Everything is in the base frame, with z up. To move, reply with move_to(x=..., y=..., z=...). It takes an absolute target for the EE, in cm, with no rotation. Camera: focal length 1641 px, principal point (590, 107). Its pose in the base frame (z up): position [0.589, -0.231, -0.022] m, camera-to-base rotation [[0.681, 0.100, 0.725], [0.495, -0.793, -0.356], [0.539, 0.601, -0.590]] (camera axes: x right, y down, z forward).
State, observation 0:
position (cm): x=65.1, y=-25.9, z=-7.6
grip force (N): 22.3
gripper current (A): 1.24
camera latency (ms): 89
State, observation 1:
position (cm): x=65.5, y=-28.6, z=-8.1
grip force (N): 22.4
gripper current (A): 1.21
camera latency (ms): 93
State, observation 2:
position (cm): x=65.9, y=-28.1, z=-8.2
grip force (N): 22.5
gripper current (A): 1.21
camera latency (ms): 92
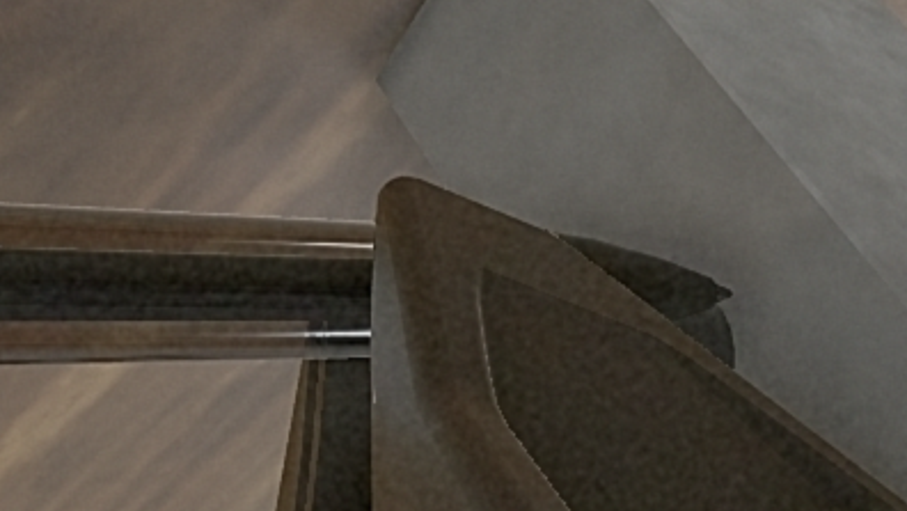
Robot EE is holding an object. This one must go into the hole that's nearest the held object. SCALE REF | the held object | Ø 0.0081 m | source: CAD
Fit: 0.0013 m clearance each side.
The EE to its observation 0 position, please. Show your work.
Now at x=65.9, y=-28.1, z=-8.2
Move by x=-0.8, y=2.2, z=0.6
x: 65.9 - 0.8 = 65.1
y: -28.1 + 2.2 = -25.9
z: -8.2 + 0.6 = -7.6
So: move_to(x=65.1, y=-25.9, z=-7.6)

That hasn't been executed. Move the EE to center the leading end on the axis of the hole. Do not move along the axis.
move_to(x=65.9, y=-28.8, z=-8.3)
